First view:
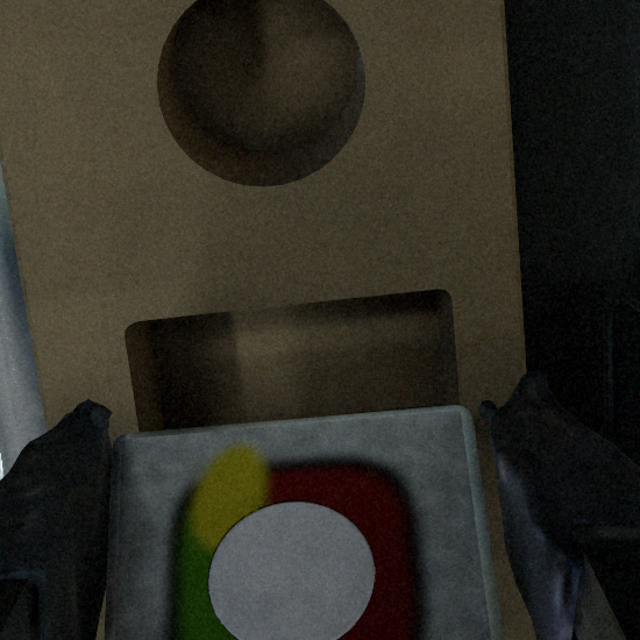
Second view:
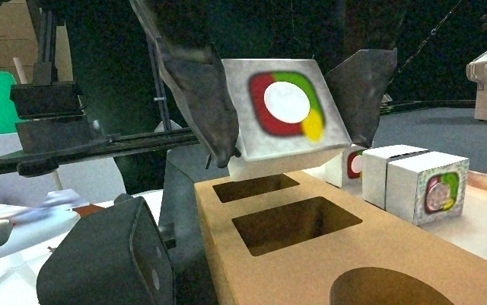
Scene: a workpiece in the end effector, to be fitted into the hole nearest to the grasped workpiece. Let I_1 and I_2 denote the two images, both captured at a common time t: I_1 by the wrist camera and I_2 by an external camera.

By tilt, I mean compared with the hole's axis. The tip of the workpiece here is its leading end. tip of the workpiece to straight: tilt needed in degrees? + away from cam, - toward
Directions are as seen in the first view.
+34°
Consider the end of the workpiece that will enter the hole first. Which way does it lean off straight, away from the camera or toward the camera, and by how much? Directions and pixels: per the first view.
Toward the camera, 34°
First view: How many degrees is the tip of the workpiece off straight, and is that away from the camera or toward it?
34°, toward the camera
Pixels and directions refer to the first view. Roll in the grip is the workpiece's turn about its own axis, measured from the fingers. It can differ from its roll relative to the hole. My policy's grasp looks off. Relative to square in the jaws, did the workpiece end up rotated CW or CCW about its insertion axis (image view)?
CCW
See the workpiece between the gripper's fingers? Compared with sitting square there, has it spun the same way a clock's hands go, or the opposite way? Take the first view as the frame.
It has spun the opposite way to a clock's hands, by 3°.
